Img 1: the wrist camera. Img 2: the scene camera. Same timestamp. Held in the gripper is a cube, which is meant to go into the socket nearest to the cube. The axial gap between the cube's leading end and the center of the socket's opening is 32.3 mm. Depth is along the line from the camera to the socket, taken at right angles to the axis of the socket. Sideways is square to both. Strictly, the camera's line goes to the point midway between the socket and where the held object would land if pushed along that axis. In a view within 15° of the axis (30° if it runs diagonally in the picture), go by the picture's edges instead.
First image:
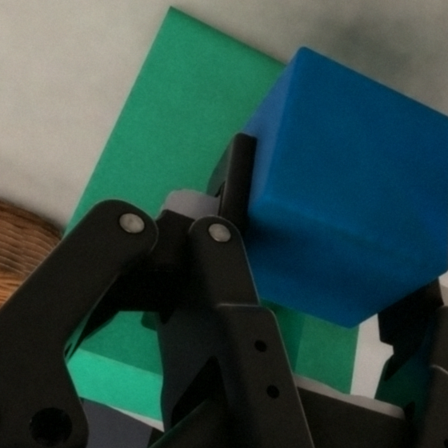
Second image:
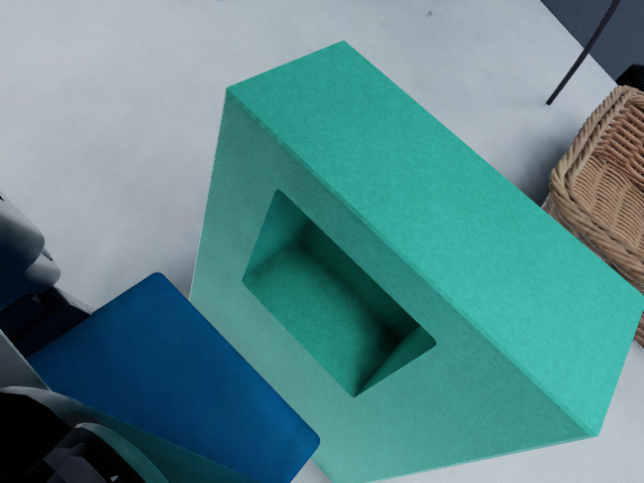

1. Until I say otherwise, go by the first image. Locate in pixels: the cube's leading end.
[290, 231]

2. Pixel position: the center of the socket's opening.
[238, 279]

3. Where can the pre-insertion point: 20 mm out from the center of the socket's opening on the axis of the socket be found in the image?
[262, 257]

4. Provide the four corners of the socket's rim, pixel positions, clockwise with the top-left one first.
[187, 186], [319, 242], [293, 379], [139, 325]

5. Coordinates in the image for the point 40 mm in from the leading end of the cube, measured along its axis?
[354, 170]

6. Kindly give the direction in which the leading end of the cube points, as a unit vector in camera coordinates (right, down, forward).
[-0.46, 0.47, 0.76]

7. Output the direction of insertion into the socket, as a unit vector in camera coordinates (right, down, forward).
[-0.47, 0.47, 0.74]

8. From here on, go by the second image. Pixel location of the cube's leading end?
[222, 383]

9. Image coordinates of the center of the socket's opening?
[320, 306]

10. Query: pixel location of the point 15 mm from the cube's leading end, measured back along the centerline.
[173, 429]

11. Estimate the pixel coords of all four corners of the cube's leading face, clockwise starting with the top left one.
[158, 266], [325, 439], [271, 471], [156, 346]

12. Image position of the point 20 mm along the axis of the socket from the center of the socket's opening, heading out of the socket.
[270, 353]

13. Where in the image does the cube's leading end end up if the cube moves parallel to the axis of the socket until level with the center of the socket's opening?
[307, 306]

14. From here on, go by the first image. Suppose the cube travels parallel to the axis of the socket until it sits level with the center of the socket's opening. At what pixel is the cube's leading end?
[249, 269]

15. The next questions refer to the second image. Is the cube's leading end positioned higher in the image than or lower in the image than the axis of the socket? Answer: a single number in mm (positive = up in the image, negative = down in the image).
3

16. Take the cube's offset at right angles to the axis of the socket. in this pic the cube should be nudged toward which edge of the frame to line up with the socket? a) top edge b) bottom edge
b

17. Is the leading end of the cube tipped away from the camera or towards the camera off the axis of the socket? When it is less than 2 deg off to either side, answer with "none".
none

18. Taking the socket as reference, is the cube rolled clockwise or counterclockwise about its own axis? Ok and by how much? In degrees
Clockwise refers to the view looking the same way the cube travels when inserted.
Counterclockwise, 1 deg

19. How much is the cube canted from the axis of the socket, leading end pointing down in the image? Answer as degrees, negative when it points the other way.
-1

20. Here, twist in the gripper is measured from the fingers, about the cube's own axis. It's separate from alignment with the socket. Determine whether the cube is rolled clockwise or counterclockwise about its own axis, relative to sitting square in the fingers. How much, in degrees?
0 deg

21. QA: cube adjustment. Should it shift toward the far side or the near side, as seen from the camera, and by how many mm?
Near side, 5 mm

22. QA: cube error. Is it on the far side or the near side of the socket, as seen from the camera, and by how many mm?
Far side, 5 mm
